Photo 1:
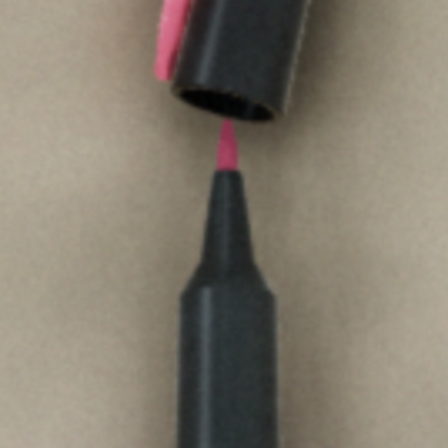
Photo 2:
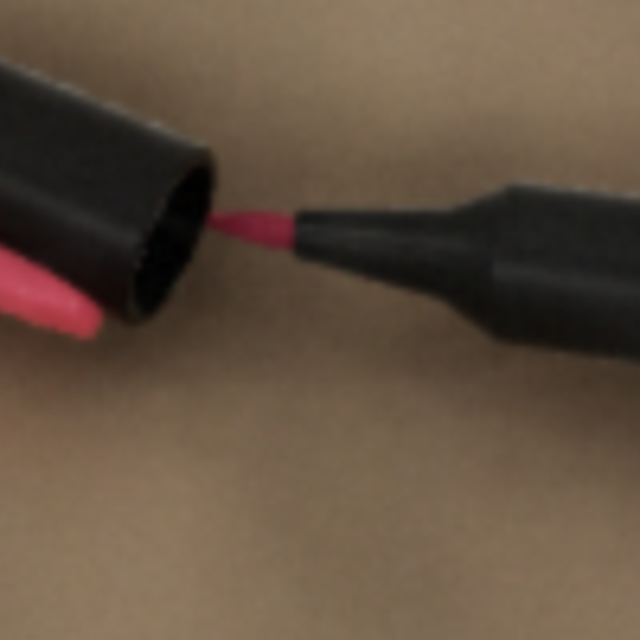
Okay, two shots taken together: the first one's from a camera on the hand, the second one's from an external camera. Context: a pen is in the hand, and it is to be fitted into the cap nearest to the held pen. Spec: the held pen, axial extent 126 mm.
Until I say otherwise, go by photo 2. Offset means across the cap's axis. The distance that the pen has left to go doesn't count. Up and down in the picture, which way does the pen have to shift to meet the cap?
Down
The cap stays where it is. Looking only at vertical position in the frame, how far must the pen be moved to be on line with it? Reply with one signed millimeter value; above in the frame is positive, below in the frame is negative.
-1.6 mm
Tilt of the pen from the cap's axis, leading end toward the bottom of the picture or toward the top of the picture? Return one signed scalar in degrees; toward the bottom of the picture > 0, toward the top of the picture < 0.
16
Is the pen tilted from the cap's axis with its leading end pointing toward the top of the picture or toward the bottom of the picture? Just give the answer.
Down
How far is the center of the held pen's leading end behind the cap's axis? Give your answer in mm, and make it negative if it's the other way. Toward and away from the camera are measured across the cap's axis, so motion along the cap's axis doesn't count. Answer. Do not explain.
-1.4
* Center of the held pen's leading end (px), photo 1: (227, 119)
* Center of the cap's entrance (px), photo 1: (226, 105)
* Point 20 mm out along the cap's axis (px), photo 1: (173, 330)
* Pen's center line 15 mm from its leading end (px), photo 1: (227, 289)
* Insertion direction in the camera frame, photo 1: [0.24, -0.90, 0.37]
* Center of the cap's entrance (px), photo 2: (173, 238)
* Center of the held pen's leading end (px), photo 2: (206, 220)
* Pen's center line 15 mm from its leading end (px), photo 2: (490, 260)
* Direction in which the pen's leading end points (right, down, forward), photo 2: [-0.93, -0.08, 0.36]
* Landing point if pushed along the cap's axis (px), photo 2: (178, 208)
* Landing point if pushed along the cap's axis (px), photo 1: (231, 101)
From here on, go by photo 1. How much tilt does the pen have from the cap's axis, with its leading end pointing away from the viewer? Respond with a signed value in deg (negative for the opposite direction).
10
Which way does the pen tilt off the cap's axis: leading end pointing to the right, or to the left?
Left
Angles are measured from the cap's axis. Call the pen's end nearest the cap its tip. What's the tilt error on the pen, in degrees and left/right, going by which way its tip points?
13° left
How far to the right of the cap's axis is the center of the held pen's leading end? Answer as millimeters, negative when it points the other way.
0.4
